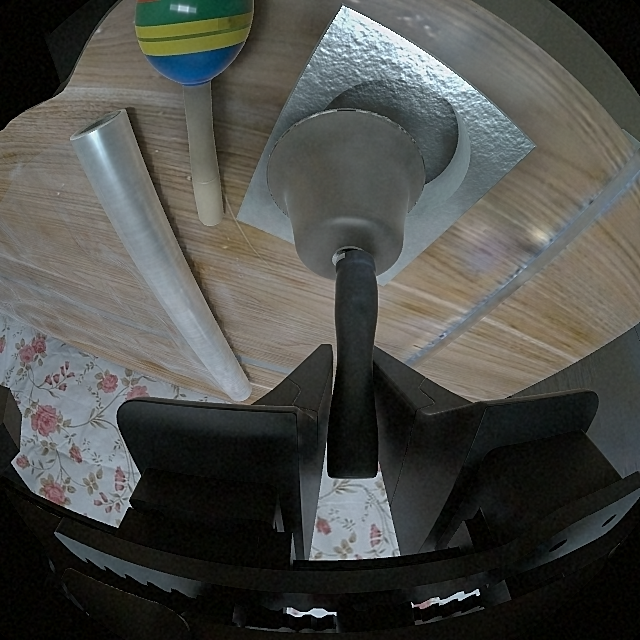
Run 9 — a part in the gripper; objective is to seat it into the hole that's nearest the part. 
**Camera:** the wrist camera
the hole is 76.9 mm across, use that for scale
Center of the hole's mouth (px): (391, 155)
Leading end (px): (346, 179)
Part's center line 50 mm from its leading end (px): (350, 257)
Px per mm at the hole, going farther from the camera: 1.8
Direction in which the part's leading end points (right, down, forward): [0.03, -0.88, 0.48]
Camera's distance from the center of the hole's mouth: 15.5 cm
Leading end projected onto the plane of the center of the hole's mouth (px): (347, 171)
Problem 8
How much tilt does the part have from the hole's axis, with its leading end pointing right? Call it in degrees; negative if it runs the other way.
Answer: -6
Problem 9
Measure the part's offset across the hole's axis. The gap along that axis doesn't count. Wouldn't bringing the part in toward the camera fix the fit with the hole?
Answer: Yes
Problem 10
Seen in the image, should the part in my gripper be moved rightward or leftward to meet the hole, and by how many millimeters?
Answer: Rightward, 21 mm
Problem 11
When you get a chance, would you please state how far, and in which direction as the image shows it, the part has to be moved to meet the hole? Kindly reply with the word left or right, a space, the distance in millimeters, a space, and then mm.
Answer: right 21 mm
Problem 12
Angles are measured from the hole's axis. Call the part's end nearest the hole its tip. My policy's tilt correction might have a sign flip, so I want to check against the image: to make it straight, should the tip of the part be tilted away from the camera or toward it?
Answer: The tip should be tilted away from the camera.
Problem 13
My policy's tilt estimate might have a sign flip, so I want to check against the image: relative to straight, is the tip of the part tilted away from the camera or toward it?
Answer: The tip is tilted toward the camera.
